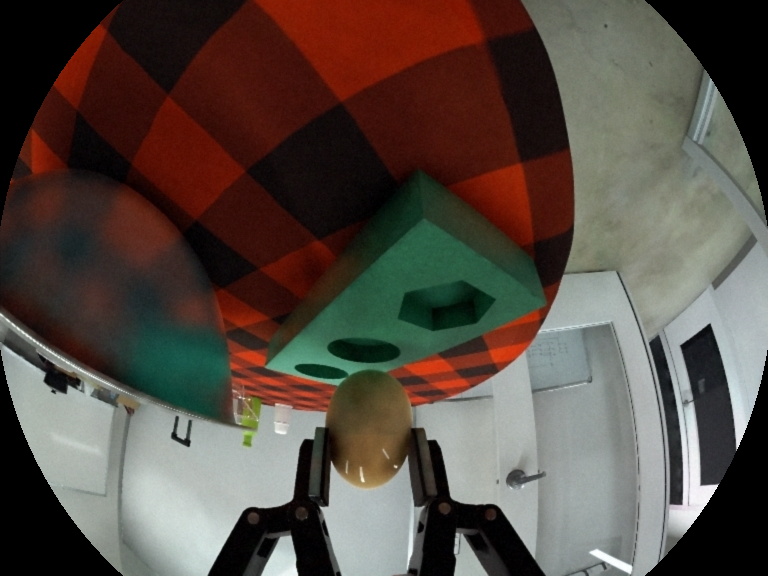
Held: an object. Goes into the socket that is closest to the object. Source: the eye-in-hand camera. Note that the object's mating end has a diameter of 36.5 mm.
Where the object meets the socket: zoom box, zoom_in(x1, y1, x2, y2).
zoom_in(250, 290, 490, 530)
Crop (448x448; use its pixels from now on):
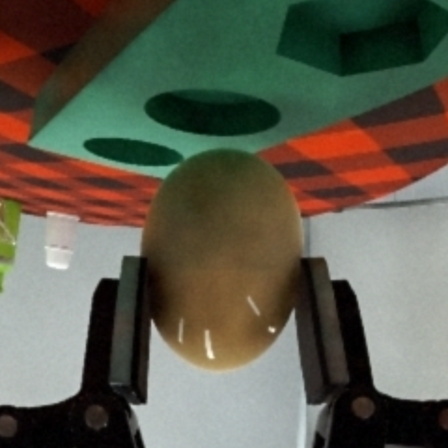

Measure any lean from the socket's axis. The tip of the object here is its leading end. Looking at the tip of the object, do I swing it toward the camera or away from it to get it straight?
Away

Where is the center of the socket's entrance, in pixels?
[212, 115]

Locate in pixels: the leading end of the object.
[229, 148]

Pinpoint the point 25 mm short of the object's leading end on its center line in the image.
[224, 235]

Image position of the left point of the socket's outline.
[144, 110]

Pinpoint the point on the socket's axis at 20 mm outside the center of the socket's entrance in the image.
[207, 182]

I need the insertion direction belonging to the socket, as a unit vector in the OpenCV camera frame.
[0.04, -0.83, 0.55]

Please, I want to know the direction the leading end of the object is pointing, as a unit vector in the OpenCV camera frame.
[0.06, -0.93, 0.36]

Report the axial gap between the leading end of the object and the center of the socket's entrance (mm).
9.6 mm

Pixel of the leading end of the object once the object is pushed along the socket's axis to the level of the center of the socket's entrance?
[231, 116]

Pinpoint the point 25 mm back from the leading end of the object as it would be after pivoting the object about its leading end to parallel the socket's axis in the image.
[225, 235]
